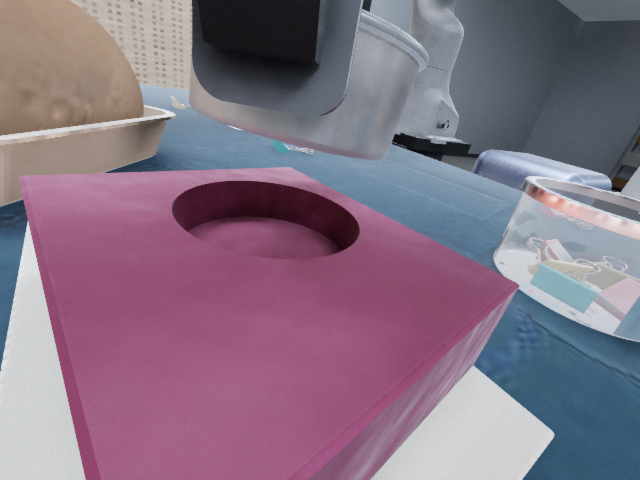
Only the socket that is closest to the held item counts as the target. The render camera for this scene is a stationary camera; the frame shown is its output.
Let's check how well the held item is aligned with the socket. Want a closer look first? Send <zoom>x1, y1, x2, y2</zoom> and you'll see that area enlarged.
<zoom>90, 10, 470, 390</zoom>
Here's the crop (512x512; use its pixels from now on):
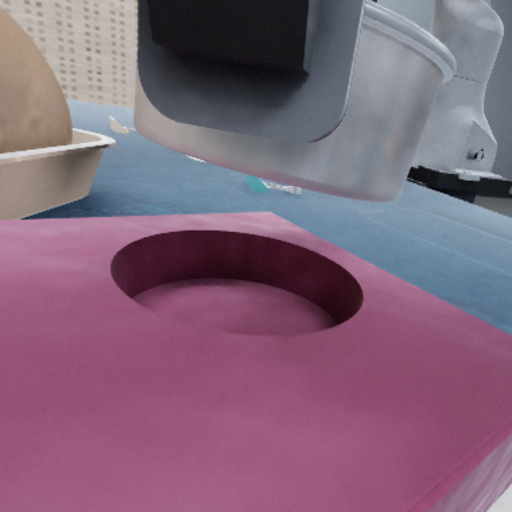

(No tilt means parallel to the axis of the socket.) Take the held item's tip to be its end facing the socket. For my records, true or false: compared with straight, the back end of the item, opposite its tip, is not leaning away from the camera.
False

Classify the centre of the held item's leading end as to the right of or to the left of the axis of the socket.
right

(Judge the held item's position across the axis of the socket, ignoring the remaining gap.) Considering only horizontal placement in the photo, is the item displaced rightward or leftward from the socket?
It's displaced rightward.

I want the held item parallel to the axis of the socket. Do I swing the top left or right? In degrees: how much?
4.3 deg left

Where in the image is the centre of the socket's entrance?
(244, 270)

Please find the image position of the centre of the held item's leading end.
(272, 165)

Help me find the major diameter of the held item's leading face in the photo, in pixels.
273

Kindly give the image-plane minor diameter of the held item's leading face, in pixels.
27

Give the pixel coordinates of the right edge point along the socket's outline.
(361, 288)

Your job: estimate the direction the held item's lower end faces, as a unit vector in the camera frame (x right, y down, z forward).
[-0.26, 0.89, 0.38]

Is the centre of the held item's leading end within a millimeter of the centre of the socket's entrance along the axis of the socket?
no

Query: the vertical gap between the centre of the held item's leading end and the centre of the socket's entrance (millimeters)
21

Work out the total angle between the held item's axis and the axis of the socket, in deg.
5.4
